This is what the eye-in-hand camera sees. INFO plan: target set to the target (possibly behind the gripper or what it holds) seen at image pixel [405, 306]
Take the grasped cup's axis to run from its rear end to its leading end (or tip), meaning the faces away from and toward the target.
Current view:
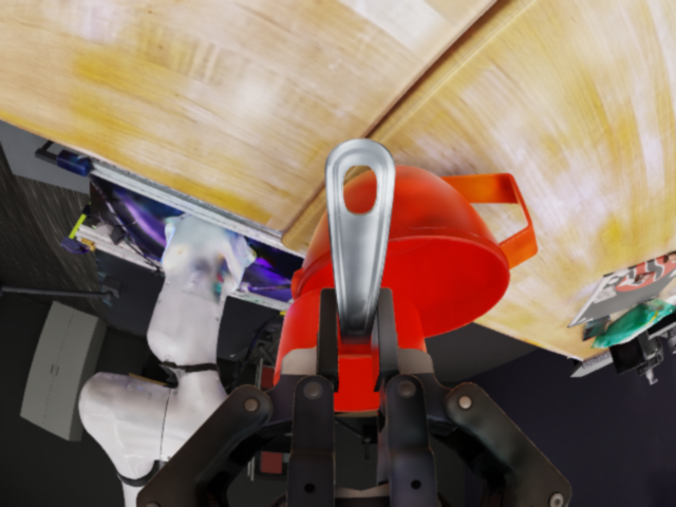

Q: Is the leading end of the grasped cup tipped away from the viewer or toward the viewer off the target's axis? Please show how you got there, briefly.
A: If it were straight, the grasped cup would be seen about 67° from end-on
It's seen about 57° from end-on
Its rear end leans 67 - 57 = 10° toward the viewer, so its leading end points away from the viewer
=> Away
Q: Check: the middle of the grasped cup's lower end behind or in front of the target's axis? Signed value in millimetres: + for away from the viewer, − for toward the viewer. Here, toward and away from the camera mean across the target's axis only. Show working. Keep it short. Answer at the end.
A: Leading end at (351, 325), target at (405, 306)
Gap along the axis ≈ 9.1 mm
Pushed straight in, it lands at (351, 313)
Its miss has a component of 3.0 px away from the viewer
Scale that way ≈ 0.67 px/mm
Offset = 3.0 / 0.67 = 4.5 mm
=> 4.5
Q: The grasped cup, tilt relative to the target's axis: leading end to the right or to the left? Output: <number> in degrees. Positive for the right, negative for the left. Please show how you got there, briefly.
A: Leading end at (351, 325)
30 mm back along its center line: (352, 368)
If it were straight, that would be at (352, 370)
The difference has a component of 1.0 px to the right
At about 1.69 px/mm, that's 1.0 / 1.69 = 0.6 mm
Its rear end leans asin(0.6 / 30) = 1° that way, so its leading end points to the left
=> -1
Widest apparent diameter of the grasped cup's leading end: 134 px
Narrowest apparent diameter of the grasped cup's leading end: 74 px
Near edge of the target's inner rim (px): (412, 239)
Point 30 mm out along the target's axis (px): (410, 350)
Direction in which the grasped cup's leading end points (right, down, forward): [0.02, -0.68, 0.73]
